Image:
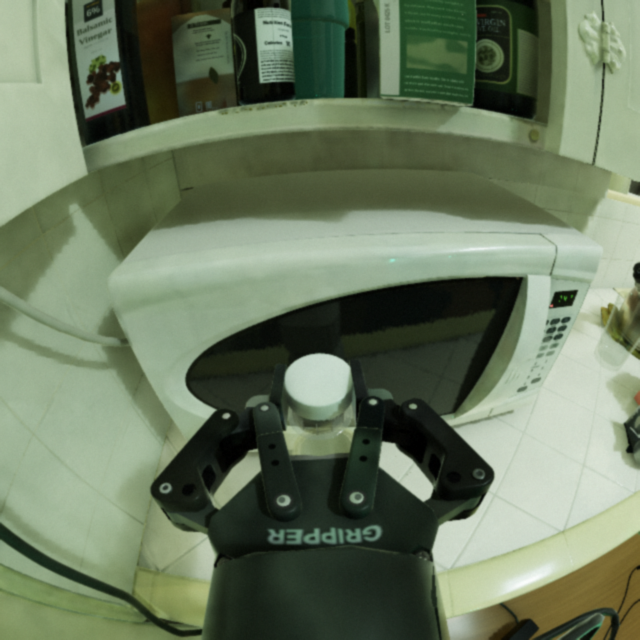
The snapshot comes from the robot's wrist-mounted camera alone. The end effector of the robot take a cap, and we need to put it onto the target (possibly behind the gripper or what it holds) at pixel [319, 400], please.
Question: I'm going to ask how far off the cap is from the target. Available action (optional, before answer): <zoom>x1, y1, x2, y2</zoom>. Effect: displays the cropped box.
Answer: <zoom>270, 340, 370, 440</zoom>
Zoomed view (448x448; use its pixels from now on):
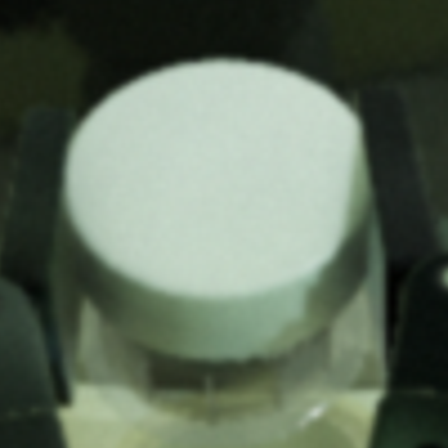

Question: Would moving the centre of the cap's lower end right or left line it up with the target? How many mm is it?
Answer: Left, 0.7 mm

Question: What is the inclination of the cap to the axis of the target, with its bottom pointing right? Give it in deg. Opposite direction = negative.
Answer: -0.4

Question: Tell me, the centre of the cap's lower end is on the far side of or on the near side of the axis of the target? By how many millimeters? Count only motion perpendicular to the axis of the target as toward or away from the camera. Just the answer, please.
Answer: Far side, 4.8 mm

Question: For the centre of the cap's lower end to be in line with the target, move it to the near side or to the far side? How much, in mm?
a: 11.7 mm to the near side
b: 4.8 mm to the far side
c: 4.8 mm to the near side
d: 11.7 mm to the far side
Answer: c

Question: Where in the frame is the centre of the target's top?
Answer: (219, 272)

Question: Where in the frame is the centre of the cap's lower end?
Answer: (221, 235)

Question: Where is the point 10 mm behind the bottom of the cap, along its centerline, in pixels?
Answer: (218, 186)

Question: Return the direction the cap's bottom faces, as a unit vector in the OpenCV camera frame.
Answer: [0.04, 0.79, 0.62]

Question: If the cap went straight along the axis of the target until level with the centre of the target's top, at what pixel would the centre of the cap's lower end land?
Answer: (222, 244)
